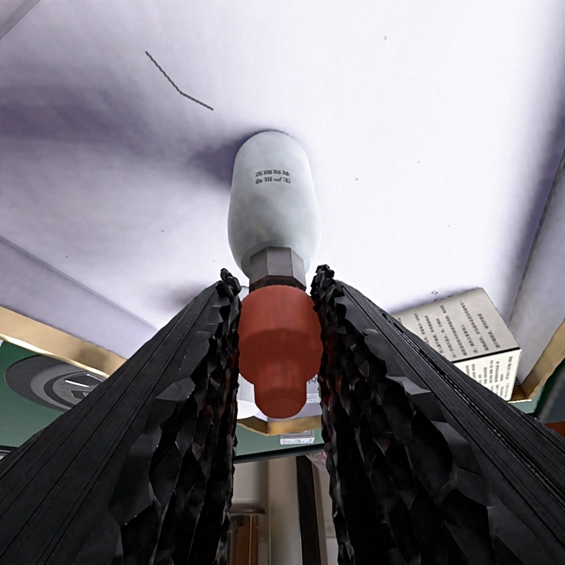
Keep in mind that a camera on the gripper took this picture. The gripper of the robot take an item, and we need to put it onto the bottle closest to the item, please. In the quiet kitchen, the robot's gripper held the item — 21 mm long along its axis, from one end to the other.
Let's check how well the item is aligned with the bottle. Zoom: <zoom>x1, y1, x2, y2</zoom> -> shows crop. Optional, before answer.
<zoom>180, 210, 440, 470</zoom>
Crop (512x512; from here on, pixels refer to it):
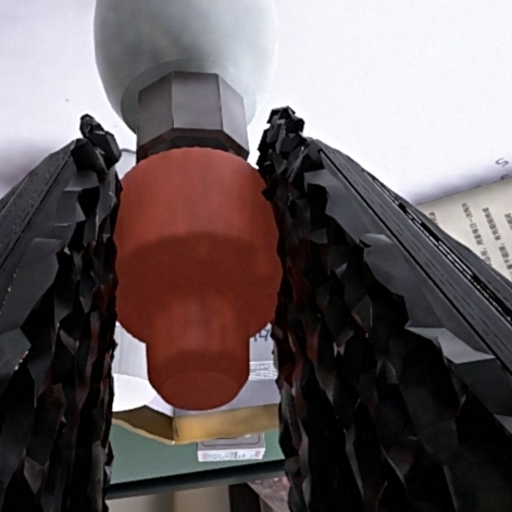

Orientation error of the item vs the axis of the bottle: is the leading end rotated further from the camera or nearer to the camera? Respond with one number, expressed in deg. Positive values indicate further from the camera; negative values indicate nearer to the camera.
12

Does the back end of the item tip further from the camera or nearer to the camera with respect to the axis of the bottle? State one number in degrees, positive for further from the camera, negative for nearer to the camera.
-12

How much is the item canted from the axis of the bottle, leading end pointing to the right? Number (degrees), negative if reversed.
0

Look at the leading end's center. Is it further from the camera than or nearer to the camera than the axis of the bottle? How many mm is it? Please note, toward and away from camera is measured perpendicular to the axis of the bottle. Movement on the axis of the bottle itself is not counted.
further, 0.2 mm

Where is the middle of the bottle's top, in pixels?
(191, 164)

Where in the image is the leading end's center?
(192, 211)

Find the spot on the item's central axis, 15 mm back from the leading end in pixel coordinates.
(196, 327)

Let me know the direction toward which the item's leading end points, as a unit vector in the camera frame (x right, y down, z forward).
[-0.04, -0.62, 0.79]

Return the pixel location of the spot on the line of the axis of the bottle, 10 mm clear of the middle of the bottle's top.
(193, 237)

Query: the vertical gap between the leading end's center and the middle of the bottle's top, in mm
6.5 mm

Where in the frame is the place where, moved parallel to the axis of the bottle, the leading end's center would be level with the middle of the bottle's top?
(191, 166)

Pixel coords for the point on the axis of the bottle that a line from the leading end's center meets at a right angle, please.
(192, 210)

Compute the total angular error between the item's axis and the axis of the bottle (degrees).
12°
